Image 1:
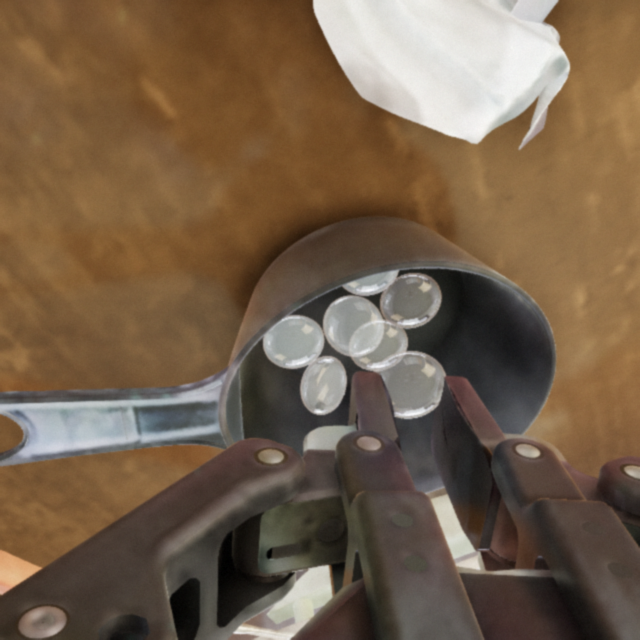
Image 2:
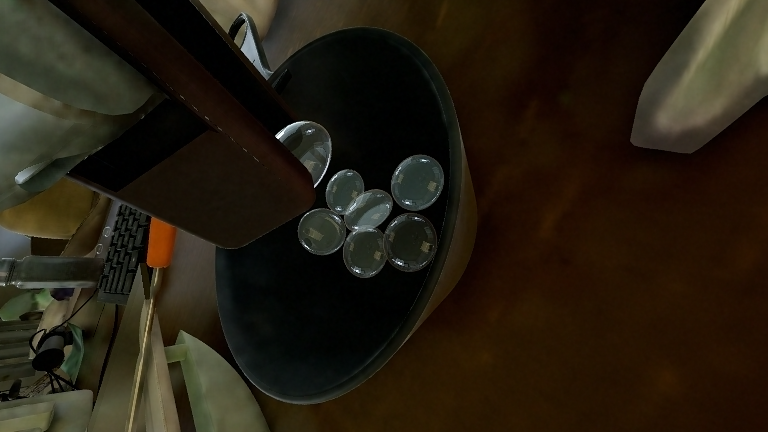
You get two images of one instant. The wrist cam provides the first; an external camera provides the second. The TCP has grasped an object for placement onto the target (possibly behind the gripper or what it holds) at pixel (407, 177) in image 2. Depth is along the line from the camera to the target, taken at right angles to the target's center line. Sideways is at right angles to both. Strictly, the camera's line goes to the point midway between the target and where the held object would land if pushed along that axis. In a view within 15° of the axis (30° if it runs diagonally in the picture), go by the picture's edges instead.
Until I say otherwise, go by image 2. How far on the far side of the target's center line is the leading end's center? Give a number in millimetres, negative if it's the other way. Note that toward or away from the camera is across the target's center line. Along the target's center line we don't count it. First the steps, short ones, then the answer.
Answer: Image 2: leading end at (308, 169), target at (407, 177)
Image 1: leading end at (406, 377), target at (371, 276)
Let g be the gap along the axis, d the offset away from image 2's camera, and s the offset downward in image 2
s ≈ 9.6 mm
In image 2 it looks 20.5 mm out along the axis: 0.61 g + 0.79 d - 0.07 s = 20.5
In image 1 it looks -1.4 mm across the axis (right is positive): -1.0 d + 0.02 s = -1.4
Solving: g = 32.6 mm, d = 1.6 mm
Final answer: 1.6

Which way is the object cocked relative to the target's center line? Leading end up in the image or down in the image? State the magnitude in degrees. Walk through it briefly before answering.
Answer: Leading end at (308, 169)
10 mm back along its center line: (268, 144)
If it were straight, that would be at (266, 152)
The difference has a component of 8.4 px up in the image
At about 5.01 px/mm, that's 8.4 / 5.01 = 1.7 mm
Its rear end leans asin(1.7 / 10) = 10° that way, so its leading end points down in the image
Final answer: down, 10°

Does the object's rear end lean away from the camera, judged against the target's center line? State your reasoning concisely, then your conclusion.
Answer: Leading end at (308, 169)
10 mm back along its center line: (268, 144)
If it were straight, that would be at (266, 152)
The difference has a component of 2.1 px away from the camera
At about 2.34 px/mm, that's 2.1 / 2.34 = 0.9 mm
Its rear end leans asin(0.9 / 10) = 5° that way, so its leading end points toward the camera
Final answer: yes
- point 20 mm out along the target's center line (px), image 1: (388, 318)
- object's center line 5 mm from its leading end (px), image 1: (409, 388)
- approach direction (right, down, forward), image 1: [-0.16, -0.60, 0.79]
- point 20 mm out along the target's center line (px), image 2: (366, 153)
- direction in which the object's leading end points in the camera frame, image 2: [0.57, 0.37, 0.73]
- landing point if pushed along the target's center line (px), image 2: (390, 202)
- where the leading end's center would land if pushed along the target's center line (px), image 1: (377, 303)

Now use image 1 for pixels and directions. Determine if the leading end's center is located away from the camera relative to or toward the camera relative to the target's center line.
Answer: away

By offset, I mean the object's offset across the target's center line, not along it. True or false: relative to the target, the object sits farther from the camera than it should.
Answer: True

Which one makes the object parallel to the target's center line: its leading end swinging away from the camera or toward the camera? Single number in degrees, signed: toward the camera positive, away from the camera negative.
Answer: 10

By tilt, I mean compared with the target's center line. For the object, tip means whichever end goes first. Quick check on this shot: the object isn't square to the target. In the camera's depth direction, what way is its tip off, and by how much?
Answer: Away from the camera, 10°
